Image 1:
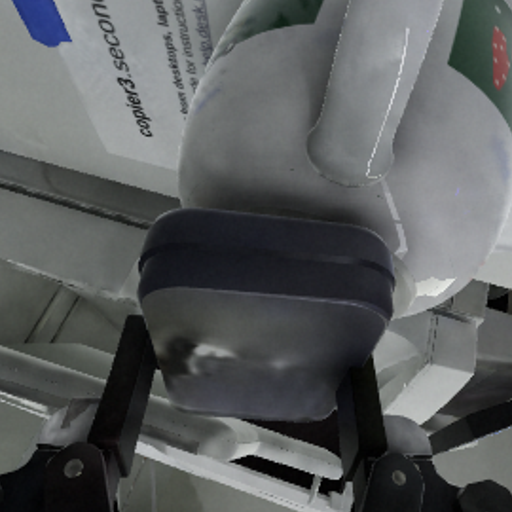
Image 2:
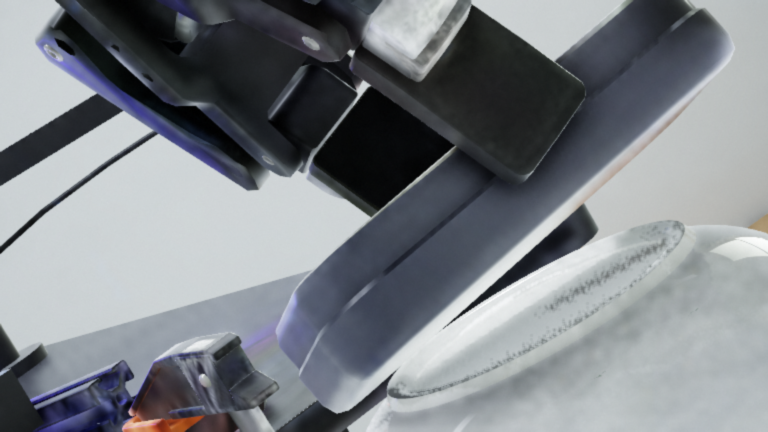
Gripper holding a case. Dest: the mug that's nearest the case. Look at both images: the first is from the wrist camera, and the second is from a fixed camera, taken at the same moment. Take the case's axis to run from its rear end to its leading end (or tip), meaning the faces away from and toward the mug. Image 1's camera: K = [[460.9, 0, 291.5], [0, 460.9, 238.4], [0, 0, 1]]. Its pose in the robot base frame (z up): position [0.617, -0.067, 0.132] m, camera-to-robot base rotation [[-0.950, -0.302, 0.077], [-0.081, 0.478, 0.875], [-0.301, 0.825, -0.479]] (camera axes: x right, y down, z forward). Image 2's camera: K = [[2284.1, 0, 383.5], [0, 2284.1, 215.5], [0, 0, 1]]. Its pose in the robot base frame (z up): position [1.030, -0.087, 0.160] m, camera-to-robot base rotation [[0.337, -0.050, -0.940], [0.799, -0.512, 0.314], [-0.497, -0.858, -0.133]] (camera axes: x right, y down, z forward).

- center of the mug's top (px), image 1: [305, 278]
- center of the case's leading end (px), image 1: [262, 309]
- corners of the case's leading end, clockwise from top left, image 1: [145, 198], [405, 223], [327, 371], [177, 361]
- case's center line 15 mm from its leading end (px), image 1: [259, 355]
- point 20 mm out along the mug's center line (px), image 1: [286, 336]
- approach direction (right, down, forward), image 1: [0.30, -0.82, 0.48]
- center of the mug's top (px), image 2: [534, 307]
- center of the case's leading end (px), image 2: [536, 238]
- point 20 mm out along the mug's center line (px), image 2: [484, 219]
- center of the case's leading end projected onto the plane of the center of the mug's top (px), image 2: [569, 296]
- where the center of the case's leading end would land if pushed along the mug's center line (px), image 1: [276, 273]

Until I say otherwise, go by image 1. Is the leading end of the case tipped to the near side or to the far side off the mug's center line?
far side

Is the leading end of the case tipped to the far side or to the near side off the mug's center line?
far side

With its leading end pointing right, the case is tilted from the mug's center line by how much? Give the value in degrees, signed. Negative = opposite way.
-15.3

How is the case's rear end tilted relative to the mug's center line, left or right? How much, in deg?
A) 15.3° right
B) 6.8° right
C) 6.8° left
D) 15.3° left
A

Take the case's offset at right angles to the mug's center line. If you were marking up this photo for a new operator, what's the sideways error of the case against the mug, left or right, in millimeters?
Left, 9.6 mm

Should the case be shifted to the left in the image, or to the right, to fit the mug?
It should be shifted to the right.

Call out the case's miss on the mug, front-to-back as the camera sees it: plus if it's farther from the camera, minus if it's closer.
+4.3 mm

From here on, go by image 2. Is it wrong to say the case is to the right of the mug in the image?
No

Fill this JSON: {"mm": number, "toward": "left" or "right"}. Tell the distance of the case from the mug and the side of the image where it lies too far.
{"mm": 7.0, "toward": "right"}
